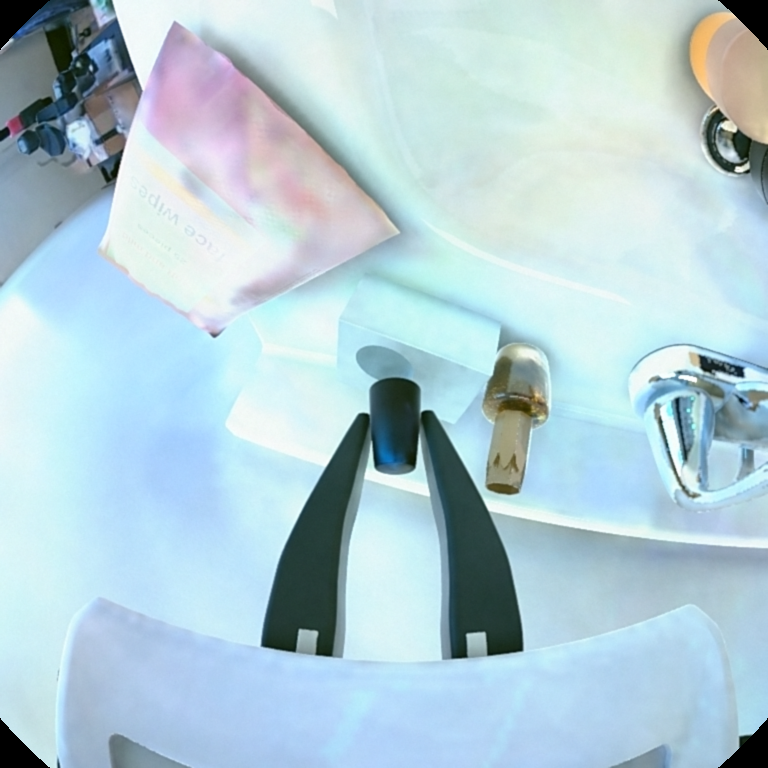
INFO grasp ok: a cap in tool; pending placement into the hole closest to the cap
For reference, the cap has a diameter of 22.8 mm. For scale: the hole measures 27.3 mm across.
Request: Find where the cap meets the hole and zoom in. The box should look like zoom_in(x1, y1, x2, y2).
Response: zoom_in(290, 300, 490, 500)
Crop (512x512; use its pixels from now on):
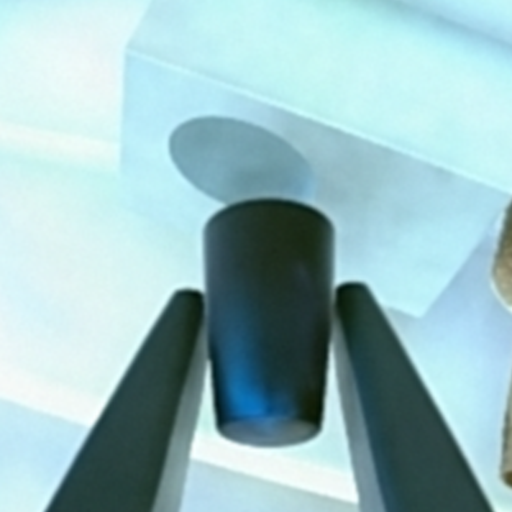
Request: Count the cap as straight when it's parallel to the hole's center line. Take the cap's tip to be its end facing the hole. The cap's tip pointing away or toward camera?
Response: away
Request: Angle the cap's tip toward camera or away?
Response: toward
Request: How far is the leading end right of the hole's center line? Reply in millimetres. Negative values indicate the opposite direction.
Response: 8.6
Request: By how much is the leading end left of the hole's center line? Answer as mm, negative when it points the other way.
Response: -8.6
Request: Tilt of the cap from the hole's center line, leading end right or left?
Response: Left
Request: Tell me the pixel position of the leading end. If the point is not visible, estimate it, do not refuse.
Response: [269, 233]
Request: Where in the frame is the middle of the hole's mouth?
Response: [241, 168]
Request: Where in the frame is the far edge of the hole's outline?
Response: [228, 205]
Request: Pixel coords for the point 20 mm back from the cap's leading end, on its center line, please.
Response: [269, 340]
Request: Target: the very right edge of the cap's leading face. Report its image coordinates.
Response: [333, 241]
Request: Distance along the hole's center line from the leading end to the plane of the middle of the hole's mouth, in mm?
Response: 9.9 mm
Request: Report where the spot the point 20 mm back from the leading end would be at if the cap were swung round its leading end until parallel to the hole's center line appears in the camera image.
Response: [231, 335]
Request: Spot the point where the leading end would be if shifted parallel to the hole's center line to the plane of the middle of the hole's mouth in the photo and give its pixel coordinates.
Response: [286, 187]
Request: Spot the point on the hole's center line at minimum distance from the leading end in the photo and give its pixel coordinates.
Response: [222, 213]
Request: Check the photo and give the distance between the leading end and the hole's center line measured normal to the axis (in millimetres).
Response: 8.6
